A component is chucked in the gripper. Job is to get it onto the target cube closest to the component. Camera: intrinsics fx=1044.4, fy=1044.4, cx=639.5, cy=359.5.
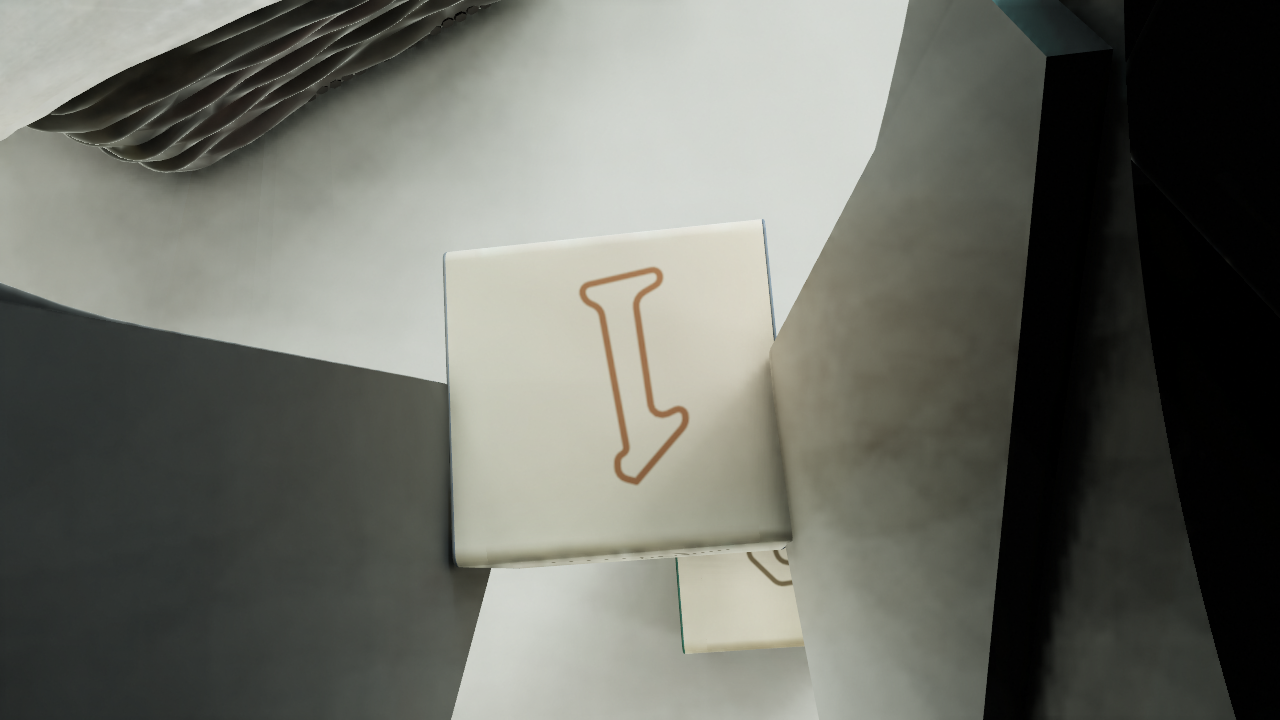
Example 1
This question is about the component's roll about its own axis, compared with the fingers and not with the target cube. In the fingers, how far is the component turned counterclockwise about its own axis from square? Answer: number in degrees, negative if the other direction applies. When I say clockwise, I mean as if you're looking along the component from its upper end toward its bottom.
0

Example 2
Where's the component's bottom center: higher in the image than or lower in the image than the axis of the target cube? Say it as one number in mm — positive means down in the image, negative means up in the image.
-10.3

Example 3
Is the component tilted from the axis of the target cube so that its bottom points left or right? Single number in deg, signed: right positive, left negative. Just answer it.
0
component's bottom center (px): [641, 432]
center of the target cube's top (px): [792, 525]
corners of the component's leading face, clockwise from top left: [509, 323], [758, 298], [783, 549], [520, 569]
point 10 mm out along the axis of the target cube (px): [794, 520]

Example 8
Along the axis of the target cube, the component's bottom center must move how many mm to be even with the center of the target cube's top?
Unclear when looking along the axis: probably 9 to 24 mm. A side view would settle it.
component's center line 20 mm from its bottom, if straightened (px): [617, 403]
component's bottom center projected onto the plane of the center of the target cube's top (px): [652, 446]
